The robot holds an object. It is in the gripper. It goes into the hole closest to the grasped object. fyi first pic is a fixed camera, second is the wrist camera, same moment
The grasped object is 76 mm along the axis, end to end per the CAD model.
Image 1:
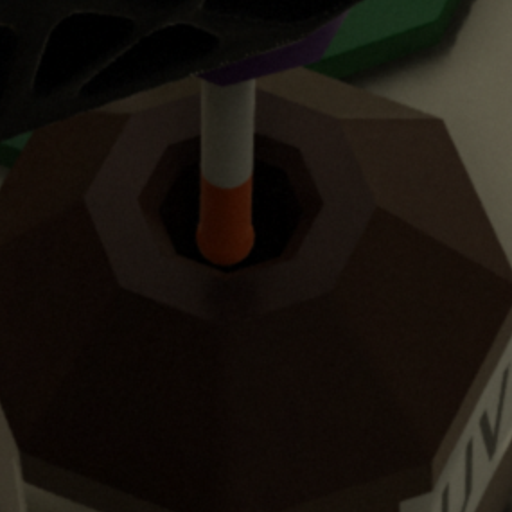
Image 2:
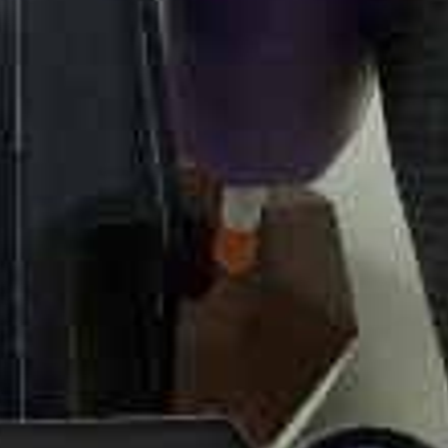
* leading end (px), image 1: [224, 252]

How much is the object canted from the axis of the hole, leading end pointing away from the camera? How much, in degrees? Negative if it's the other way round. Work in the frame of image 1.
0

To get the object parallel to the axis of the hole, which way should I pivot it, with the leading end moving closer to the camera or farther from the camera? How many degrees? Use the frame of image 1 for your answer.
0°
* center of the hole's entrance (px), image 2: [179, 252]
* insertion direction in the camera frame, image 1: [-0.01, 0.50, 0.87]
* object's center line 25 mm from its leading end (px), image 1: [228, 69]
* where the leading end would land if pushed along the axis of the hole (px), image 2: [231, 266]
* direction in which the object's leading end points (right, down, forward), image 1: [-0.05, 0.51, 0.86]
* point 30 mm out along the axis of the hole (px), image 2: [187, 139]
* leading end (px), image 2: [233, 259]
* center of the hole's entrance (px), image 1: [230, 201]
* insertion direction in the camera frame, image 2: [-0.02, 0.54, 0.84]

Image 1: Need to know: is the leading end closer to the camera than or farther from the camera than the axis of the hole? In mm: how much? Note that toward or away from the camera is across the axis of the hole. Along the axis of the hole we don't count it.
closer, 6.4 mm
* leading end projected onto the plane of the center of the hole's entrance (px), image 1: [225, 269]

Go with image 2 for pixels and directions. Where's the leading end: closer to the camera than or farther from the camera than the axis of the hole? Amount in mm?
closer, 1.0 mm

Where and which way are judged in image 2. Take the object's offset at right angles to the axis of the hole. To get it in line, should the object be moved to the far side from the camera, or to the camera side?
To the far side from the camera, 1.0 mm.
